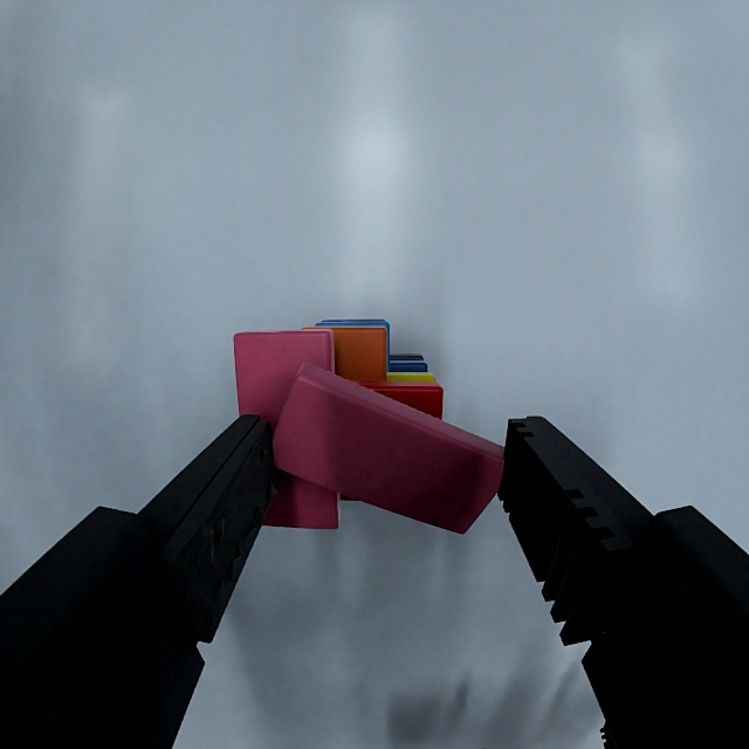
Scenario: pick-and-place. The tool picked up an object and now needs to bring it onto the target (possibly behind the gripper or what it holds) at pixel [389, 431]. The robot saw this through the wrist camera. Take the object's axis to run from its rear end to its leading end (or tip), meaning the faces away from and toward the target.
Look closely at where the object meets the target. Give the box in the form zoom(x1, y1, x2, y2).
zoom(190, 300, 550, 660)
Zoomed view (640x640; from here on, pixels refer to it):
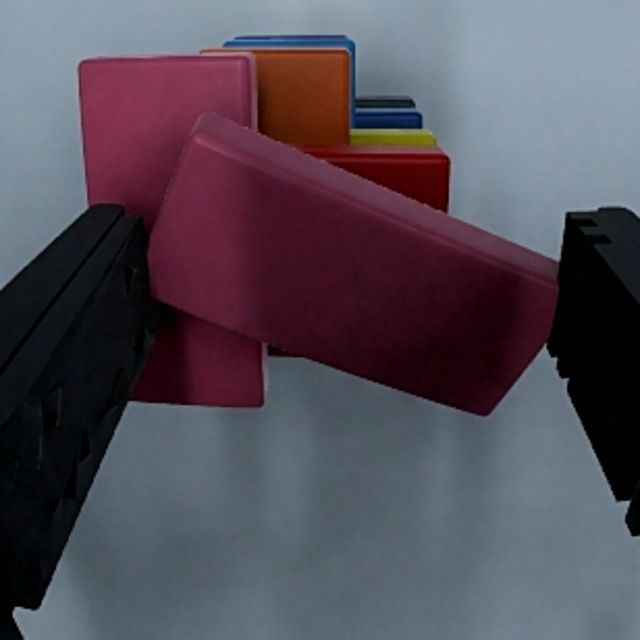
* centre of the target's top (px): [354, 234]
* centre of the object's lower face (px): [357, 263]
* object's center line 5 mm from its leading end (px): [358, 290]
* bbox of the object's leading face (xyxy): [144, 106, 567, 383]
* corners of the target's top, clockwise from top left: [258, 151], [454, 154], [444, 309], [260, 306]
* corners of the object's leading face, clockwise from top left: [204, 106], [567, 262], [478, 383], [144, 257]
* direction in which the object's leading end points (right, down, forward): [0.02, -0.37, 0.93]
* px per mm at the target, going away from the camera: 7.8
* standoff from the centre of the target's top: 9.0 mm
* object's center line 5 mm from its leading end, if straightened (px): [358, 281]
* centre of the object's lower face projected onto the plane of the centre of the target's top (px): [356, 236]
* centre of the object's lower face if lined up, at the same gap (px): [355, 261]
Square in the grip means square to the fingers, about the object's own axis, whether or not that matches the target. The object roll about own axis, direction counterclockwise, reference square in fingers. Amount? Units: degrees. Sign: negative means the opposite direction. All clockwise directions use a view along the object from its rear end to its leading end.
-25
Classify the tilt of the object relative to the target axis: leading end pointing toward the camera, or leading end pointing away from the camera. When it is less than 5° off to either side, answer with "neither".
toward
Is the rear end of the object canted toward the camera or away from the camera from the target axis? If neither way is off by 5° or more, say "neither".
away
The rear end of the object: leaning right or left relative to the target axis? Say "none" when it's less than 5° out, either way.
none
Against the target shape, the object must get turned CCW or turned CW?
CCW
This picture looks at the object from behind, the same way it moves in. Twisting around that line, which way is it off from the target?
Clockwise.
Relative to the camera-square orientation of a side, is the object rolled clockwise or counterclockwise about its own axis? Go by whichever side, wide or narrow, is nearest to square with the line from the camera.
clockwise
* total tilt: 11°
